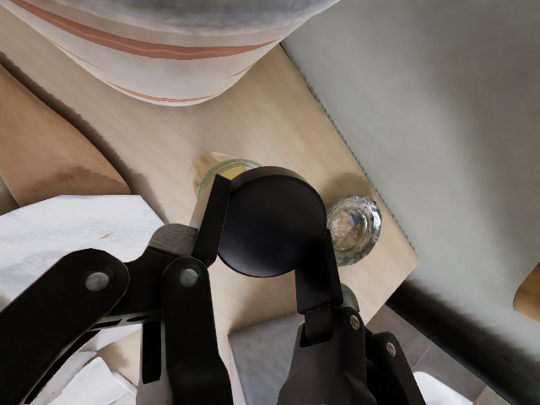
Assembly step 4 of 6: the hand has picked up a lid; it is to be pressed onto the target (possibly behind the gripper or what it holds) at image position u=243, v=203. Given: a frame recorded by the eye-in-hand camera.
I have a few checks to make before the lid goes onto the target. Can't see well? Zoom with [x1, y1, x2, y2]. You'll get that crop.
[130, 130, 320, 320]
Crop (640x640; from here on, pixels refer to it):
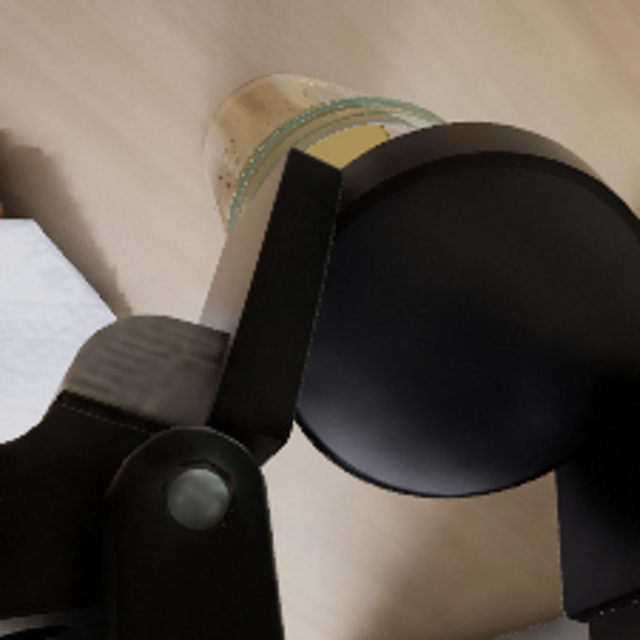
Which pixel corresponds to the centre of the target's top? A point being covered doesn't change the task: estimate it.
(383, 249)
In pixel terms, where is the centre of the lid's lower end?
(461, 298)
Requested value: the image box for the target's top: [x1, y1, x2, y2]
[243, 111, 508, 374]
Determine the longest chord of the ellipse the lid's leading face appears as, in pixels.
366 px
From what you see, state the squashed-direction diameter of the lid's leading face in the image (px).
316 px
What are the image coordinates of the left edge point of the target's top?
(240, 264)
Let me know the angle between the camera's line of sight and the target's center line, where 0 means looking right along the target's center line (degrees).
22°
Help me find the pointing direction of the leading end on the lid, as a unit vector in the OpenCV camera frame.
[-0.22, -0.41, 0.89]
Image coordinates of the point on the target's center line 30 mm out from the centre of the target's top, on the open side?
(444, 308)
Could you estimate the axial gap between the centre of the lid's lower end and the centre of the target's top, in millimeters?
25.4 mm
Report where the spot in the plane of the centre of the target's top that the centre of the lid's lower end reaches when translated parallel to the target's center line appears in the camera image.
(407, 251)
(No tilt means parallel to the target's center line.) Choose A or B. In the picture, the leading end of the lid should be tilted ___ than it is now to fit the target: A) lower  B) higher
A
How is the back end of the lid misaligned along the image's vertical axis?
Tilted down
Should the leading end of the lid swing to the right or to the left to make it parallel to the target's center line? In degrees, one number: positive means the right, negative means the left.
-9
